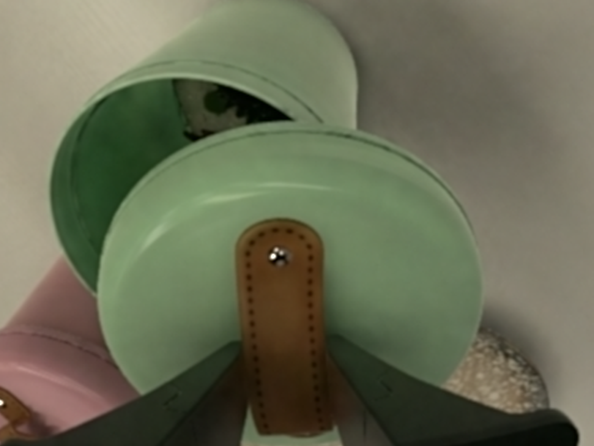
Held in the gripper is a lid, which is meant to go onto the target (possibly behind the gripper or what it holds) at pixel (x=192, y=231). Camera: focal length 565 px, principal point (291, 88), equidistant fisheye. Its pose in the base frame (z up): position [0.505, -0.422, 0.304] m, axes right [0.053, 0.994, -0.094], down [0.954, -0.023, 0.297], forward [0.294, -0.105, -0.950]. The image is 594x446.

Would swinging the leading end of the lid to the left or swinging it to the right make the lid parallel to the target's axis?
Right
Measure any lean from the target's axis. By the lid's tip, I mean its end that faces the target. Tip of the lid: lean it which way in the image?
Right
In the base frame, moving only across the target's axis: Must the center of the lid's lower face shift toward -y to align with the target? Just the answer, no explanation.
Yes
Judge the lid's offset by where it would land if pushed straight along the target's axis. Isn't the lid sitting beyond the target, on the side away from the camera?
Yes
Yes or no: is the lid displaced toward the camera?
No
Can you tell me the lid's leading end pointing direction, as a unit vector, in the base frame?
[-0.04, -0.13, -0.99]
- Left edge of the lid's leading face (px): (104, 251)
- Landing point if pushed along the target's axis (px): (295, 268)
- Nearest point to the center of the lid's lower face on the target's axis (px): (181, 255)
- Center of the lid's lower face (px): (290, 294)
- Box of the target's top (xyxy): [46, 72, 358, 350]
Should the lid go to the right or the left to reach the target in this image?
The left
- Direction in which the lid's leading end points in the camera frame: [-0.03, -0.33, 0.94]
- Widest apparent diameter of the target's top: 324 px
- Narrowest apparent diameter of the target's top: 265 px
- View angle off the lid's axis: 40 degrees
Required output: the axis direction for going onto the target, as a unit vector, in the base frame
[0.00, 0.00, -1.00]
